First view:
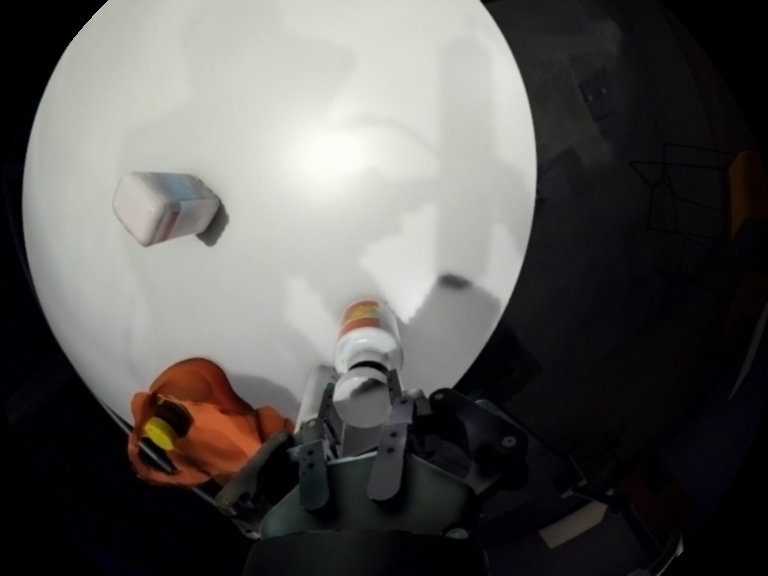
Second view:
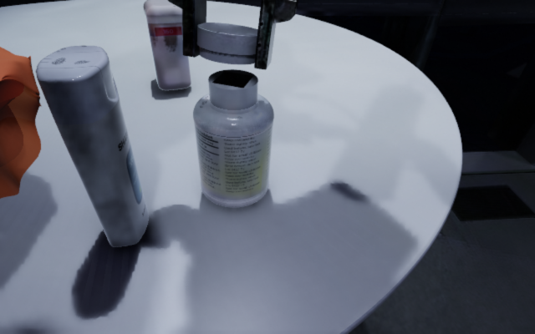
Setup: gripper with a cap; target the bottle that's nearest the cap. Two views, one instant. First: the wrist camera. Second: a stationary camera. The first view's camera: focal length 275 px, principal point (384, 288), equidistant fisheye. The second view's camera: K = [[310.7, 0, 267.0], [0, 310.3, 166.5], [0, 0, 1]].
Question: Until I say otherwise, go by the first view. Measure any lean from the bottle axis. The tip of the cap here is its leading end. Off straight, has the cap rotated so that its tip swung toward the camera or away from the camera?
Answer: Away from the camera
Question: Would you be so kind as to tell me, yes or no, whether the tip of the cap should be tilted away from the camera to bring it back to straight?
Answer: No
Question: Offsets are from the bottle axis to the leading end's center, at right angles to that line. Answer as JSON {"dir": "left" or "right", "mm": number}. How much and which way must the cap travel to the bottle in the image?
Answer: {"dir": "right", "mm": 3.0}
